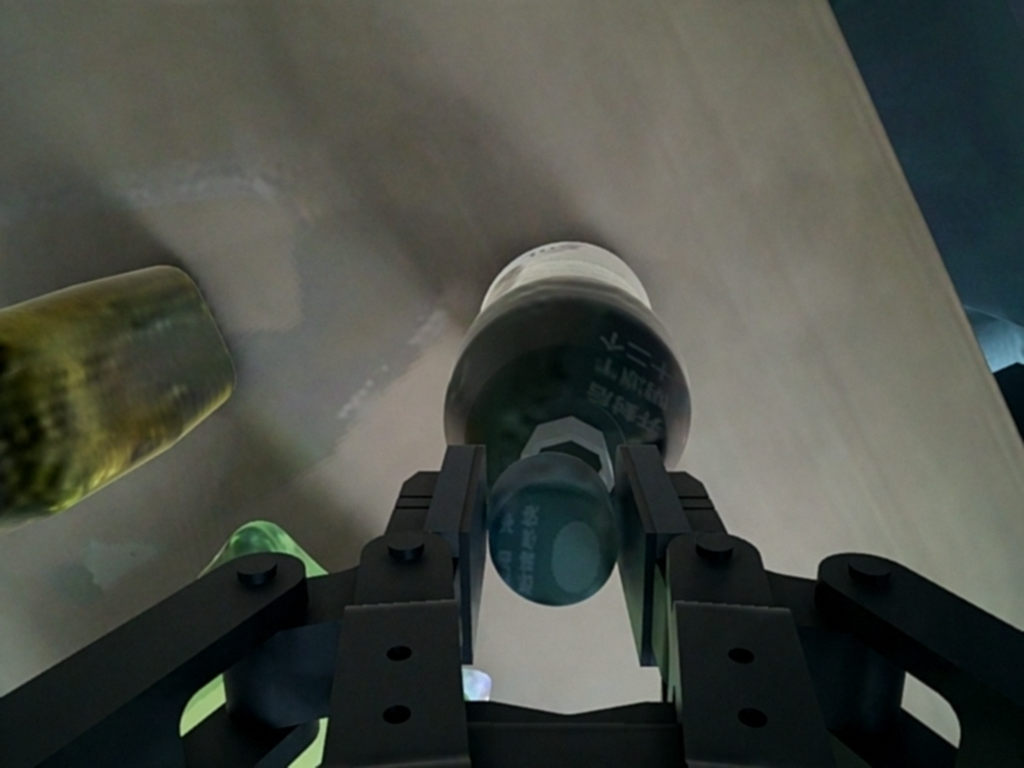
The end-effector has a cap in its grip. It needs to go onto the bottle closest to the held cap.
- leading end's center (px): [550, 512]
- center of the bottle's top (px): [566, 478]
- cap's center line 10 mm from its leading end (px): [552, 535]
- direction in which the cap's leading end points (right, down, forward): [0.00, -0.26, 0.97]
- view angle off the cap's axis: 24°
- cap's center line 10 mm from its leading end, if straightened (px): [549, 535]
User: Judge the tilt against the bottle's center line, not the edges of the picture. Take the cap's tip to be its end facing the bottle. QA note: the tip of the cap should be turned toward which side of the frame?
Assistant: Right
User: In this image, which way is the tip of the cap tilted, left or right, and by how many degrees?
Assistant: Left, 3 degrees
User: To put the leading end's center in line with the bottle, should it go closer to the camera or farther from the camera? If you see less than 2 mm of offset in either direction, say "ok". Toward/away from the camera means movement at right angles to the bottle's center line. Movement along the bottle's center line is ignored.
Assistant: ok
